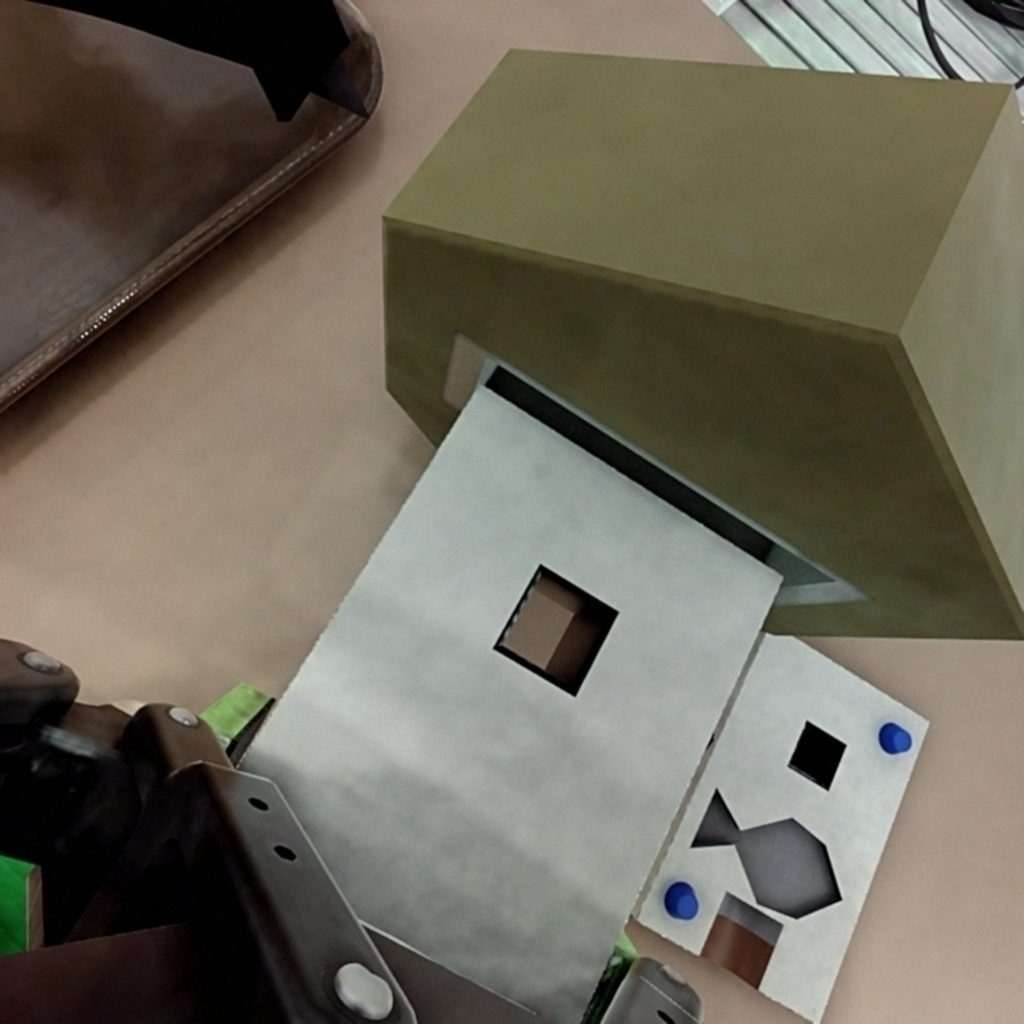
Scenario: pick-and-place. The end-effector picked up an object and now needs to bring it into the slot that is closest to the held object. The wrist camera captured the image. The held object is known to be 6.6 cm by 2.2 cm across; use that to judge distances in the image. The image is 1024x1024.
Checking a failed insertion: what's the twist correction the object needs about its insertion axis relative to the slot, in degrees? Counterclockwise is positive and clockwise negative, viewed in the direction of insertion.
2°
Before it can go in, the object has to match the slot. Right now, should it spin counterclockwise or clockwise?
counterclockwise
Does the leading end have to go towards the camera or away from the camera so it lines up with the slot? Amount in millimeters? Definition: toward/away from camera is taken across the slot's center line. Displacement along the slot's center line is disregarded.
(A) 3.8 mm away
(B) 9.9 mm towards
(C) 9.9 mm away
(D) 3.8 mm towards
D
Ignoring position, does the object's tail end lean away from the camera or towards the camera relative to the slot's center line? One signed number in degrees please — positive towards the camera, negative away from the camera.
-1
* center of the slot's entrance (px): [635, 488]
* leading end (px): [615, 493]
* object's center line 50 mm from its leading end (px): [487, 726]
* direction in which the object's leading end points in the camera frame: [0.49, -0.84, 0.23]
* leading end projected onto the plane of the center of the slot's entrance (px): [618, 487]
